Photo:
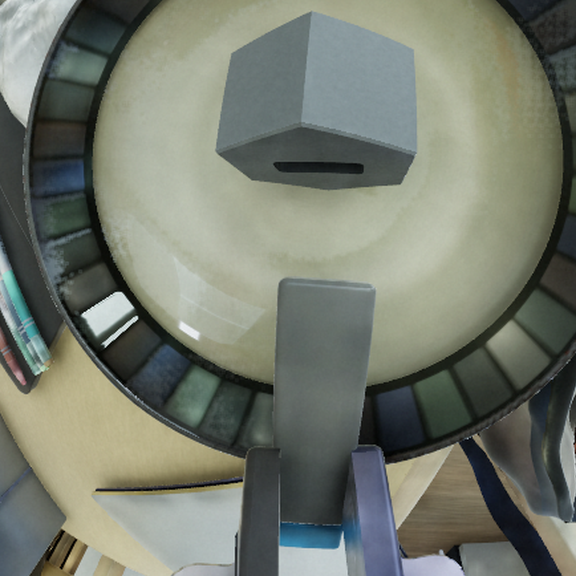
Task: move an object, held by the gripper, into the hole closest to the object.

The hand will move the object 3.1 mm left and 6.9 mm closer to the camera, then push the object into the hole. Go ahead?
No. That move goes the wrong way. Swing the object's back end 3 degrees closer to the camera, pivoting on its leading end. Turn it 7 degrees counterclockwise, as seen from its back end. Move the object 3.1 mm left and 6.9 mm farther from the camera. Then guide it straight in.

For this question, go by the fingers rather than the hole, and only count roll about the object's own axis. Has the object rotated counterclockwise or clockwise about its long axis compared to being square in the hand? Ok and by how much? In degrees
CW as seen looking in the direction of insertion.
5 degrees counterclockwise

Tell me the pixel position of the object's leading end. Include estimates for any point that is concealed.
(327, 279)

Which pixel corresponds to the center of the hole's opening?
(318, 167)

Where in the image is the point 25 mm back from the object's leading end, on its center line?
(318, 400)

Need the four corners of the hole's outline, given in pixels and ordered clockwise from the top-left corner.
(270, 162), (364, 163), (363, 174), (279, 172)

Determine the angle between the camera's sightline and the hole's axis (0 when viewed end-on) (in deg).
73

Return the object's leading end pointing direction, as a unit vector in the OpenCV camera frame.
[0.07, -0.98, -0.16]

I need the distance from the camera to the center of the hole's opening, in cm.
7.1 cm

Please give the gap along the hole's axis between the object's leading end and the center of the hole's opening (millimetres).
23.6

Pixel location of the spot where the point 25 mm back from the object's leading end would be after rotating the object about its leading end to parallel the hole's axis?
(319, 403)

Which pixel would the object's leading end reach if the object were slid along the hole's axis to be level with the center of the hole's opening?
(334, 158)
